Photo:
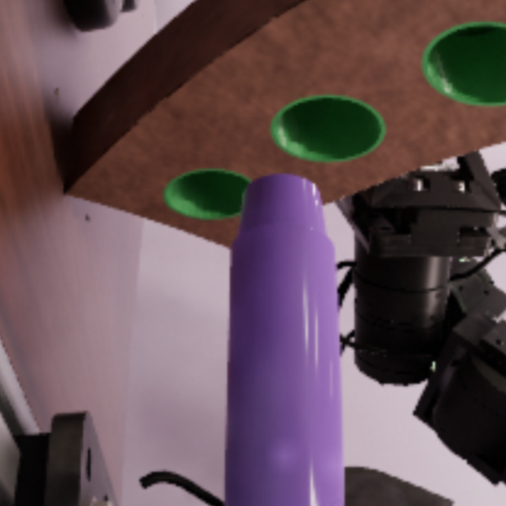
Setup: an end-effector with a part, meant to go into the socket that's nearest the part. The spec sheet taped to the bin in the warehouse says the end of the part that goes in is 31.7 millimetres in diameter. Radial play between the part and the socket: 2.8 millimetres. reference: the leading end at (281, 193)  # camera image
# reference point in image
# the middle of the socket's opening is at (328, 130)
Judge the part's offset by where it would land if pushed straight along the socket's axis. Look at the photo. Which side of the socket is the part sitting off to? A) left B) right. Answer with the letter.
A
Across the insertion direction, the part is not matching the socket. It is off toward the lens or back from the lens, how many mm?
Toward the lens, 10 mm.
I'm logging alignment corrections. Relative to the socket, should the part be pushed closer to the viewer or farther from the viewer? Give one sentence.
It should be pushed farther from the viewer.
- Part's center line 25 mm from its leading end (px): (282, 255)
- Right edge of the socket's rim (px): (381, 131)
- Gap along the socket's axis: 38 mm
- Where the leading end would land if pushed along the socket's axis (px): (277, 115)
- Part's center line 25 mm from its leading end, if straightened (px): (284, 256)
